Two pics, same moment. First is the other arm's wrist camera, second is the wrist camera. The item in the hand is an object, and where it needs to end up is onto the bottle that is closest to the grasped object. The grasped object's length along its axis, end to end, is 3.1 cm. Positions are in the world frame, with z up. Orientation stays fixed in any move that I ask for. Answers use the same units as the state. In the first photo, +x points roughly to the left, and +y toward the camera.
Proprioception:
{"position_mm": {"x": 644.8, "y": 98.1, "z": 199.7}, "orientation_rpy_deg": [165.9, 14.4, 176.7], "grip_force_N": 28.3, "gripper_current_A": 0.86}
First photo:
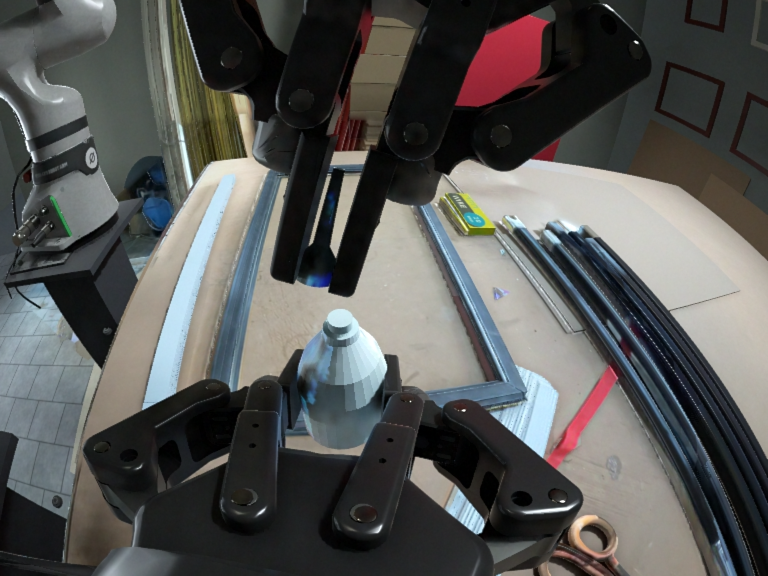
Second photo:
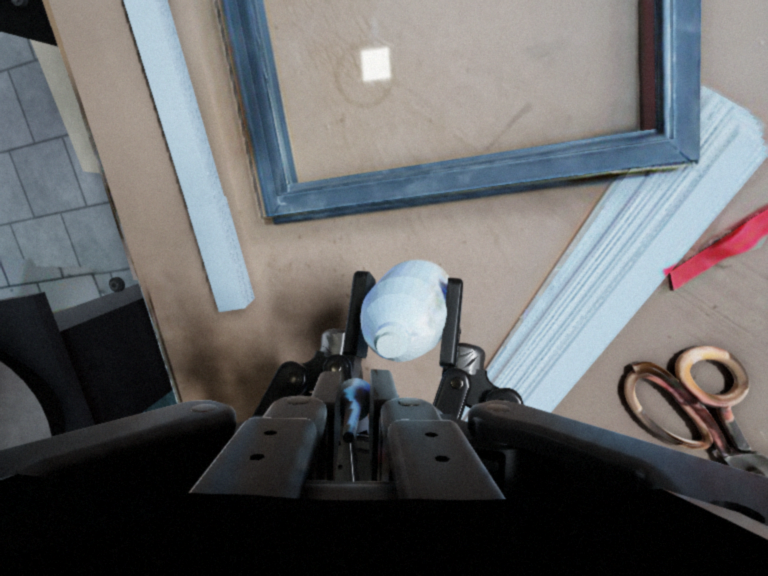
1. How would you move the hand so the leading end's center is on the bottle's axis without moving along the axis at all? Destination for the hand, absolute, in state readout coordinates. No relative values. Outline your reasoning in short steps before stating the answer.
Now at {"x": 644.8, "y": 98.1, "z": 199.7}
Move by {"x": -6.0, "y": -7.8, "z": 0.0}
x: 644.8 - 6.0 = 638.8
y: 98.1 - 7.8 = 90.3
z: 199.7 + 0.0 = 199.7
=> {"x": 638.8, "y": 90.3, "z": 199.7}

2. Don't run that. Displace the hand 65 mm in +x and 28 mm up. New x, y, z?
{"x": 709.8, "y": 98.1, "z": 227.7}

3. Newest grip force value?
28.3 N
